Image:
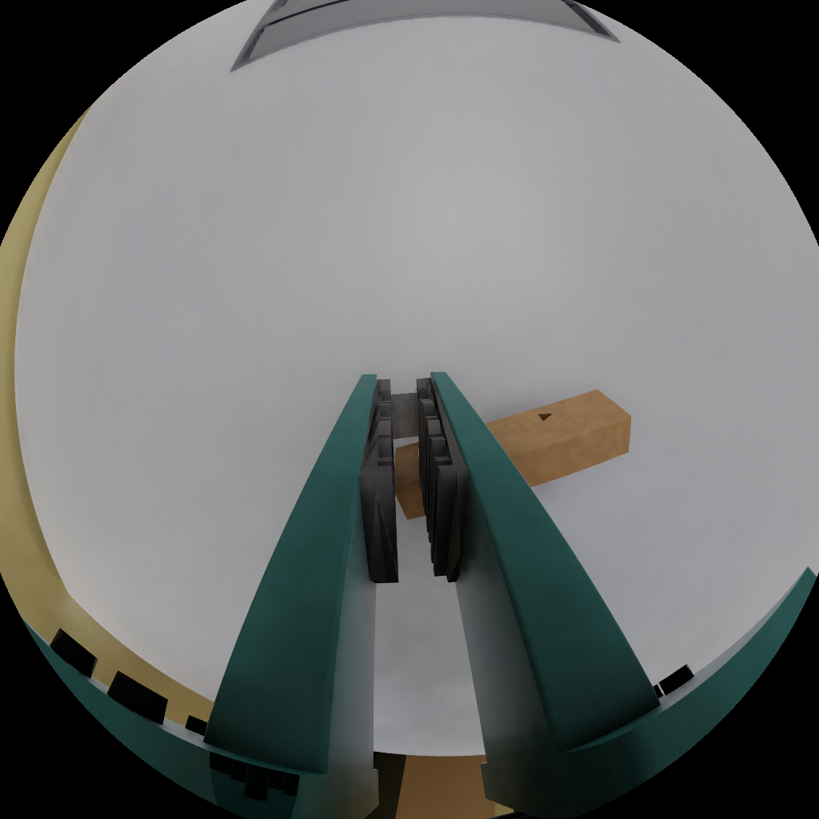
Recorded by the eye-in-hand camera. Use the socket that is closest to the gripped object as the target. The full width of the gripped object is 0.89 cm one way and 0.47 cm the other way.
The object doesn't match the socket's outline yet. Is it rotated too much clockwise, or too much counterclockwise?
It's rotated too much counterclockwise.

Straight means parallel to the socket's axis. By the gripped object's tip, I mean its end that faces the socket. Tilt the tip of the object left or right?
Right

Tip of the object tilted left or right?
Left

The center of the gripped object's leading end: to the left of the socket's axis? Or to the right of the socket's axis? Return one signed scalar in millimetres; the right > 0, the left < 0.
-7

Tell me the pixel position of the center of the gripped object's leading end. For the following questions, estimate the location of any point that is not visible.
[403, 433]

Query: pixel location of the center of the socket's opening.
[433, 448]

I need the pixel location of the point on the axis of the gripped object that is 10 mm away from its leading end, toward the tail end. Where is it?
[402, 402]

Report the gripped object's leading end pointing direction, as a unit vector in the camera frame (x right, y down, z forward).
[0.02, 0.91, 0.42]

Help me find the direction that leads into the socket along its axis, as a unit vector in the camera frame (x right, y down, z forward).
[0.31, 0.86, 0.40]

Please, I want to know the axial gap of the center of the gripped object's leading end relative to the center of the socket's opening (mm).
8 mm

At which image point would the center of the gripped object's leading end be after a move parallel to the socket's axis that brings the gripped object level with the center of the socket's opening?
[411, 455]

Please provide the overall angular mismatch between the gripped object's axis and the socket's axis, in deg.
17 degrees
